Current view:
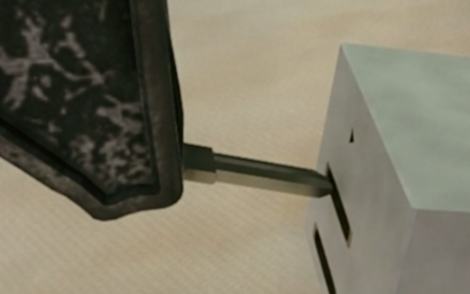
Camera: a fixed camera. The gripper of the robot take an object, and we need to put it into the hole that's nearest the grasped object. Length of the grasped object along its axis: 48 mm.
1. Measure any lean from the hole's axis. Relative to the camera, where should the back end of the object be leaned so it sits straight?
Away from the camera

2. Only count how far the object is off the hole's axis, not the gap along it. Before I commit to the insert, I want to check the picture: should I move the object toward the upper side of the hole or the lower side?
Move it toward the lower side in the picture.

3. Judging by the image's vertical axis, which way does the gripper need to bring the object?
Down

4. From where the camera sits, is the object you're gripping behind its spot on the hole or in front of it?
Behind

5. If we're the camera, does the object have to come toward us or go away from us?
toward us

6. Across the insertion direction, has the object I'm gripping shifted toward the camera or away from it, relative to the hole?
It has shifted away from the camera.

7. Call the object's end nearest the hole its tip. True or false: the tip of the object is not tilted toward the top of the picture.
True

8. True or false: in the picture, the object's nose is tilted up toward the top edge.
False
